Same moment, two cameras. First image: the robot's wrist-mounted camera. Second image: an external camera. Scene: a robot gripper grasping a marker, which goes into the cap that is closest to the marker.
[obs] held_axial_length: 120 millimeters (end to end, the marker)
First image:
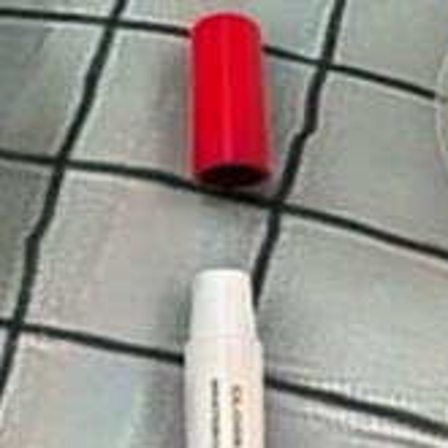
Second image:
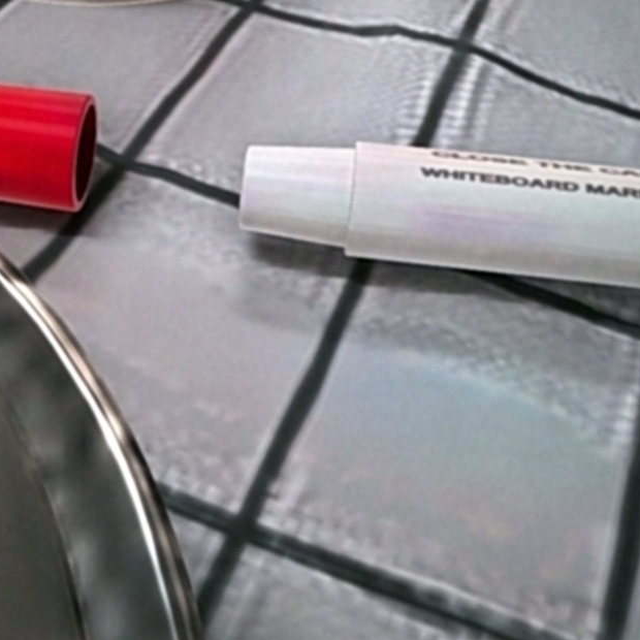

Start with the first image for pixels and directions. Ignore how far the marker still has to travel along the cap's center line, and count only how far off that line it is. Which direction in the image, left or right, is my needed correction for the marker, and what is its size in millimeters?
Right, 2.7 mm
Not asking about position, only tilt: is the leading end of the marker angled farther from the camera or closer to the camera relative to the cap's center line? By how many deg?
3° farther
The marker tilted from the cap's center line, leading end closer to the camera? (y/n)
no
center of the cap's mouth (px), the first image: [231, 176]
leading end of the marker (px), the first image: [221, 276]
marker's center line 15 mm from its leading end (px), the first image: [223, 348]
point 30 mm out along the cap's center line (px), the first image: [237, 315]
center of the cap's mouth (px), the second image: [85, 152]
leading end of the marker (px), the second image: [243, 186]
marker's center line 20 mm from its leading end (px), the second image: [396, 202]
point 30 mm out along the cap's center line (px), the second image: [306, 181]
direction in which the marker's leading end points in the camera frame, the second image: [-0.99, -0.10, 0.11]
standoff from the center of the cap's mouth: 21.9 mm
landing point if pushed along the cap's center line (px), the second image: [81, 165]
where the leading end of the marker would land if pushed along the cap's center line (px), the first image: [218, 176]
